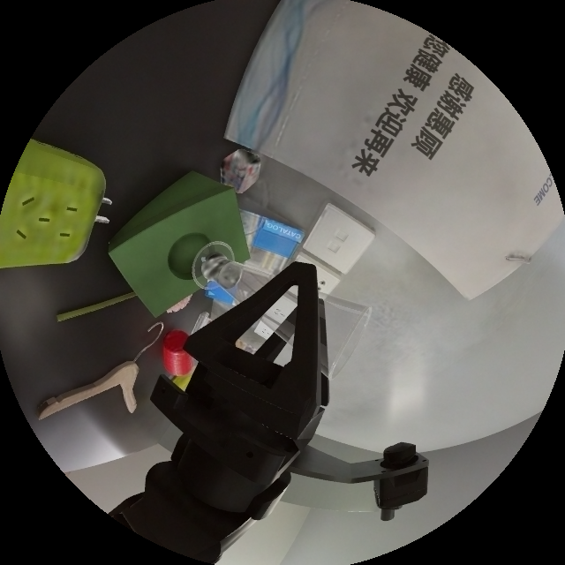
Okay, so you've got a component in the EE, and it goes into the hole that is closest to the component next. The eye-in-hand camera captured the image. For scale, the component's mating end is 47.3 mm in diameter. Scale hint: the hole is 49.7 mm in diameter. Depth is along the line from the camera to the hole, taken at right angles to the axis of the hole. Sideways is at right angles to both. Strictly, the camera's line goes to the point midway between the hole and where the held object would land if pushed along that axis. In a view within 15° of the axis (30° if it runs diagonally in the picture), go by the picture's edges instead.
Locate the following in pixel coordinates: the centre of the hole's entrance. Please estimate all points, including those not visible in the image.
x=192, y=257
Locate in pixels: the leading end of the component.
x=214, y=265
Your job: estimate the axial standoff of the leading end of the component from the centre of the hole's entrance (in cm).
1.79 cm
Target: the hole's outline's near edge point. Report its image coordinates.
x=177, y=239
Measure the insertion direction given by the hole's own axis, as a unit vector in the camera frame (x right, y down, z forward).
[-0.66, -0.49, 0.57]
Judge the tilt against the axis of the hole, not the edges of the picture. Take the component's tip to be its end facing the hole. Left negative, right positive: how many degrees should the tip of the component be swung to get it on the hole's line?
9°
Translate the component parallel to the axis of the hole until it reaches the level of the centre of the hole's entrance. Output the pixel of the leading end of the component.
x=206, y=258
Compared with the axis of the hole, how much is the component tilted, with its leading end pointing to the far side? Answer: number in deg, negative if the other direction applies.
2
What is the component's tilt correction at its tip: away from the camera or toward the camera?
The tip needs 2° toward the camera.
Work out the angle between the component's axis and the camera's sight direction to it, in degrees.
37°
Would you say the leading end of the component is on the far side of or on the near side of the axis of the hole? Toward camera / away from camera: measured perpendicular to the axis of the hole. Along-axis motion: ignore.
Far side
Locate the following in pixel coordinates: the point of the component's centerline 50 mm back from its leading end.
x=248, y=286
